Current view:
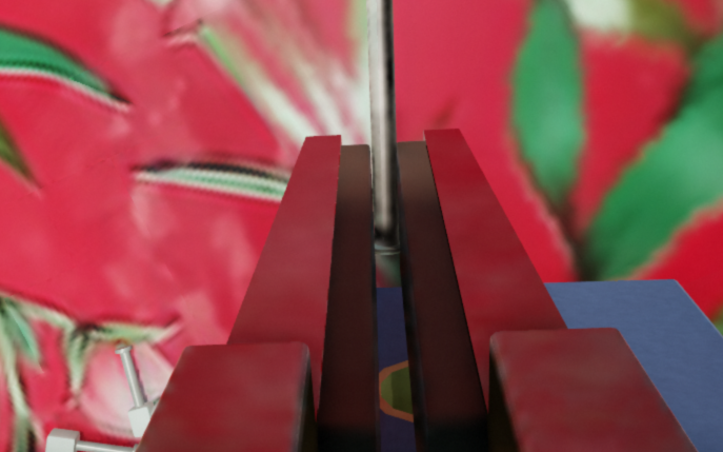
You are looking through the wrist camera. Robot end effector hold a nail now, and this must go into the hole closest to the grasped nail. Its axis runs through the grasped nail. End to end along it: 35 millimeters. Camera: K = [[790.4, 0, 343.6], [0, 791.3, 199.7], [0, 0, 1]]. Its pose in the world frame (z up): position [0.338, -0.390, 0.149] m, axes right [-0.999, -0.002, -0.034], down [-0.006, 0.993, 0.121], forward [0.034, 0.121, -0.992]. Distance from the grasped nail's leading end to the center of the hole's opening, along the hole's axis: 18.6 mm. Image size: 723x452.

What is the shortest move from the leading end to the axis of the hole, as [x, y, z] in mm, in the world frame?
[-3.9, -0.5, -1.4]

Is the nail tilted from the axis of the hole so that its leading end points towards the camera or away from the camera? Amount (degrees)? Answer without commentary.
Towards, 7 deg

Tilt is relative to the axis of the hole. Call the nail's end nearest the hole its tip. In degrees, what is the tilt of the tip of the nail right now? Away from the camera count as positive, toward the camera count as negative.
-7°

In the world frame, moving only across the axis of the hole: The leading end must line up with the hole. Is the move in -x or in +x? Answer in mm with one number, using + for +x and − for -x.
-4

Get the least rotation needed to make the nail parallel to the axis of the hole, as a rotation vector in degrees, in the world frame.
[-7, 0, 0]

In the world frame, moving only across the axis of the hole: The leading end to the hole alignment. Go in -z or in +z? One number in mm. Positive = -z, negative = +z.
1

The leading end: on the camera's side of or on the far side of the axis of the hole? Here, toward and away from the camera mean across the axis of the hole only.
Camera's side

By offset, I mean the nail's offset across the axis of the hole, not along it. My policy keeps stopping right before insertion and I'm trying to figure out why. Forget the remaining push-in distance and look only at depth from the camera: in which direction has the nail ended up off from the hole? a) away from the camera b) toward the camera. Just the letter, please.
b

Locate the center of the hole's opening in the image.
(424, 389)

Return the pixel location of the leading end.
(387, 248)

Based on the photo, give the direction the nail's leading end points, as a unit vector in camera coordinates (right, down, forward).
[0.04, 0.97, 0.24]

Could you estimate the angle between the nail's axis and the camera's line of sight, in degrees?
73 deg

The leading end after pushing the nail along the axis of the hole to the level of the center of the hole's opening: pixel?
(391, 397)
